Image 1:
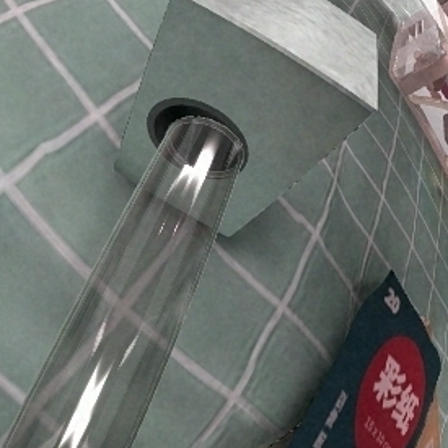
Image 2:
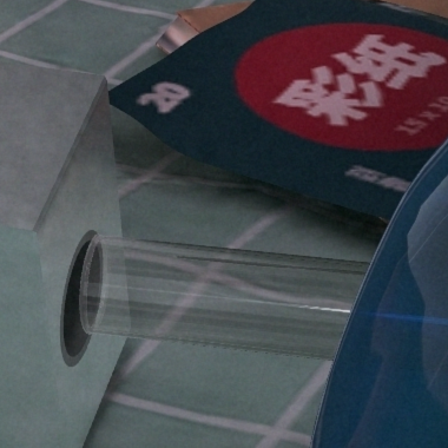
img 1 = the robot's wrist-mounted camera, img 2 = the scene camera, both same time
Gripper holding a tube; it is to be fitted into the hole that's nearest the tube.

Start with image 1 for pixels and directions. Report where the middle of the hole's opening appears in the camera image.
[195, 142]

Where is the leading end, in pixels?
[204, 146]

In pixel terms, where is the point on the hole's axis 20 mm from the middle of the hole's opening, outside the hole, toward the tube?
[158, 205]

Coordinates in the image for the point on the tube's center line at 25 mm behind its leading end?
[164, 235]

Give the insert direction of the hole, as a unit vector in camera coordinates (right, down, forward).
[0.39, -0.66, 0.64]

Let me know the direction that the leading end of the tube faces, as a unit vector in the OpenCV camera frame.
[0.33, -0.69, 0.65]

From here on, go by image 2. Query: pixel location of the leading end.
[91, 283]

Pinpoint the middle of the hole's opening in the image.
[82, 298]

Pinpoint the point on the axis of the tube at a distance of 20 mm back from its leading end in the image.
[193, 294]

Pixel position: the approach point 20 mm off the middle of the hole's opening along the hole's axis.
[181, 315]

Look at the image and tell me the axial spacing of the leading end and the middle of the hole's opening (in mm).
1

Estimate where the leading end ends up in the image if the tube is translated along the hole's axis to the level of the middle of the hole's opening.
[84, 282]

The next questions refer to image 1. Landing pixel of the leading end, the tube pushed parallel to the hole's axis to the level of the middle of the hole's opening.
[207, 142]

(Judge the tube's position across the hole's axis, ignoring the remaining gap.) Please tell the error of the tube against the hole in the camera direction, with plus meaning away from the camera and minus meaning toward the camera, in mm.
-2 mm

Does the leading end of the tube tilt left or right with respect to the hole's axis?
Left

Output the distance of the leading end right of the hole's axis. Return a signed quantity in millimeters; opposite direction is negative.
2

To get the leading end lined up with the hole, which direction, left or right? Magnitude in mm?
2 mm left
